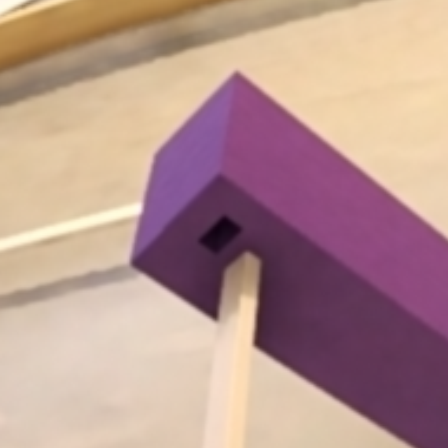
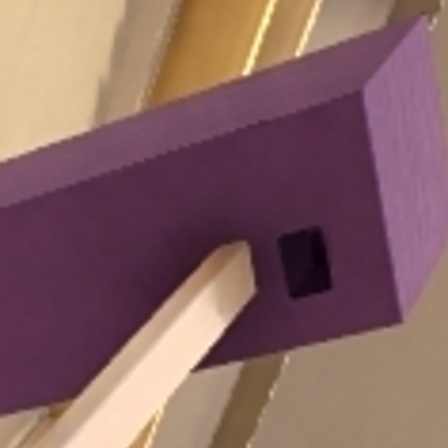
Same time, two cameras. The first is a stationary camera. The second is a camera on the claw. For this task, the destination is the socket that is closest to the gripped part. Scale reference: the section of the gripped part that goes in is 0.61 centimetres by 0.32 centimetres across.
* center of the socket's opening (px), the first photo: (220, 234)
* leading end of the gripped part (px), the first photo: (242, 266)
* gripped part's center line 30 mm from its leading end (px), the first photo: (230, 393)
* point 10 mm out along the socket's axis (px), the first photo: (215, 272)
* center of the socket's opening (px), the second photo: (305, 263)
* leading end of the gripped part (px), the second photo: (235, 270)
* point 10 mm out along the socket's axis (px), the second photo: (282, 294)
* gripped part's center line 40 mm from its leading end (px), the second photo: (127, 402)
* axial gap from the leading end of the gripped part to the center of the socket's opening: 1.4 mm
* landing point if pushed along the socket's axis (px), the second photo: (239, 266)
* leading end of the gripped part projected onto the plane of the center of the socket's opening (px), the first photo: (243, 260)

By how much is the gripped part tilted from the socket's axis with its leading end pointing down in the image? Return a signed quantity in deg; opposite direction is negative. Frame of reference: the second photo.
1

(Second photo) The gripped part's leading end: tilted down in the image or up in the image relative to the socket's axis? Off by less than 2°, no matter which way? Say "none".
none

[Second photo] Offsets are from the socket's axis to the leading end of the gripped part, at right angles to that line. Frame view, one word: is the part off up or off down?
down

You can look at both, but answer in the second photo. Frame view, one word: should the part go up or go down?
up
